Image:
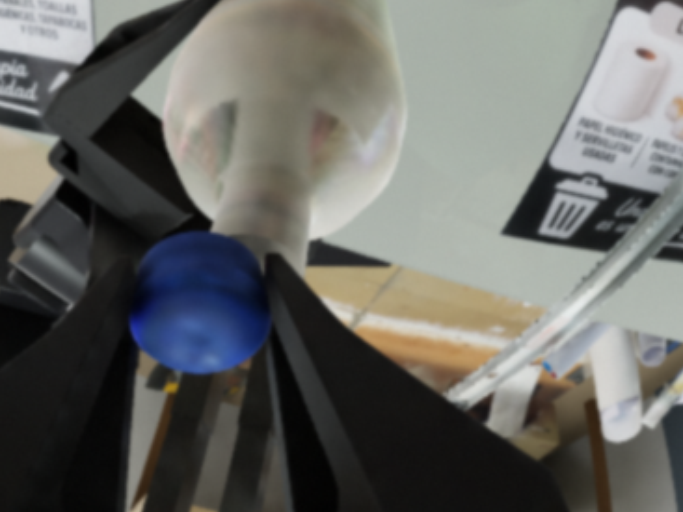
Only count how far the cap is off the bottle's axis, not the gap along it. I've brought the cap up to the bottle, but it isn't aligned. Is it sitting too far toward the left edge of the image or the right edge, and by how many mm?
The left edge, 10.6 mm
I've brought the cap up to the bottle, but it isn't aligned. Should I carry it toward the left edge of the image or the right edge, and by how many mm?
The right edge, 10.6 mm
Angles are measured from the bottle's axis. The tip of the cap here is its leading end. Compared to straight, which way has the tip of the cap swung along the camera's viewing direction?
Away from the camera
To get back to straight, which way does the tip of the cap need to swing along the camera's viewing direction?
Toward the camera
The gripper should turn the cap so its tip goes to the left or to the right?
So the tip goes to the right.
